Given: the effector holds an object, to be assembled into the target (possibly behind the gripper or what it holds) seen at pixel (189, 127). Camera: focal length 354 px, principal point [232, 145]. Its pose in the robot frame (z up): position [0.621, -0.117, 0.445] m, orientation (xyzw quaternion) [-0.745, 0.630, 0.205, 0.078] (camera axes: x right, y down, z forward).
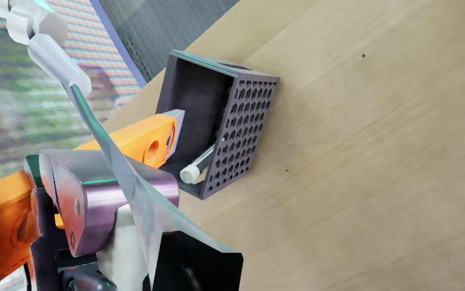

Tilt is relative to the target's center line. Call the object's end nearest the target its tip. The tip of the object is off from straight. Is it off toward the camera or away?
away

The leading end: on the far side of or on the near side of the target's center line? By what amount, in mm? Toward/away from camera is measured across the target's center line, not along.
near side, 2.8 mm

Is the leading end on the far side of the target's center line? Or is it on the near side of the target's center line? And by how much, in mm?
near side, 2.8 mm

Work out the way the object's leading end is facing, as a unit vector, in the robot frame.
[0.10, 0.19, -0.98]

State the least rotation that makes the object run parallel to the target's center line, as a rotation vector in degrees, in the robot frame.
[-11, 6, 0]

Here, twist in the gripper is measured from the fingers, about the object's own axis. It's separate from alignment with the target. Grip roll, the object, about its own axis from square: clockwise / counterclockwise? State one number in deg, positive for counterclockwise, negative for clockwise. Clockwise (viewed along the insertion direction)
-1

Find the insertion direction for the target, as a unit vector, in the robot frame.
[0.00, 0.00, -1.00]

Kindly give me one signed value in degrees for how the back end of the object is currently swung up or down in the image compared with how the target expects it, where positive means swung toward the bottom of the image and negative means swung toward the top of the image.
+9°

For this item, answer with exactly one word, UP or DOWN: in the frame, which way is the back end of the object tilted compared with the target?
DOWN
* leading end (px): [175, 130]
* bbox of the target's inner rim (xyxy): [149, 57, 234, 195]
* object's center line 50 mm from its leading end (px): [151, 145]
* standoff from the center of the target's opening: 29.3 mm
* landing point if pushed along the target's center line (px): [191, 127]
